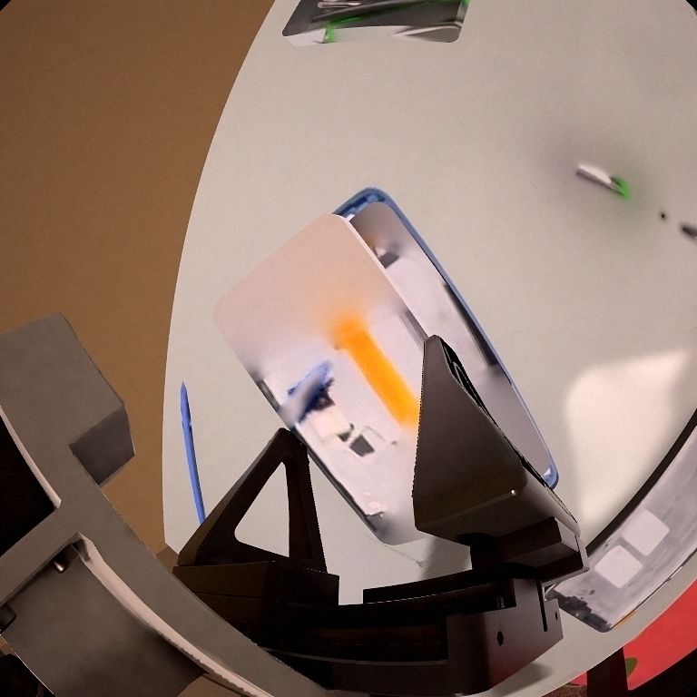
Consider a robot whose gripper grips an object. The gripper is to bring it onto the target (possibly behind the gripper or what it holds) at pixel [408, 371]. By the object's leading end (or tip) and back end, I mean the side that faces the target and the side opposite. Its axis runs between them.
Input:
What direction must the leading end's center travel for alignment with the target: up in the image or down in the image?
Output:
Up
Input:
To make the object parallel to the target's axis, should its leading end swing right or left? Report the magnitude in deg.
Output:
Right, 3°
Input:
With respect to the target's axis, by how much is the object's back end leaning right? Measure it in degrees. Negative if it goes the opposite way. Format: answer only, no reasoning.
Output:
+3
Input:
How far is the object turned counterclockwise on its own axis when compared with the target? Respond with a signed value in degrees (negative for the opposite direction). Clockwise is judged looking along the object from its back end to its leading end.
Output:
+1
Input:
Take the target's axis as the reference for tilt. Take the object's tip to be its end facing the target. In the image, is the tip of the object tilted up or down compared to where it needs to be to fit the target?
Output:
up
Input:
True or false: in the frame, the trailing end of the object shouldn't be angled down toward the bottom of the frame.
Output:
True
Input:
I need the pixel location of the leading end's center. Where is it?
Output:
(366, 401)
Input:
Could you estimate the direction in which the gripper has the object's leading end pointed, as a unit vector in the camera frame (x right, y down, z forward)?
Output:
[0.36, -0.29, 0.89]
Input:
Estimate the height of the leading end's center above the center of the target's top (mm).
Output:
15 mm
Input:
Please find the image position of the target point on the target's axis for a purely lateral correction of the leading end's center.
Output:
(399, 379)
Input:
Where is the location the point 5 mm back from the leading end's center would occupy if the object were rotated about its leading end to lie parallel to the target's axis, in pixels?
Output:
(362, 405)
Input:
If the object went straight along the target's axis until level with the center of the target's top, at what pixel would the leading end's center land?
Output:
(378, 392)
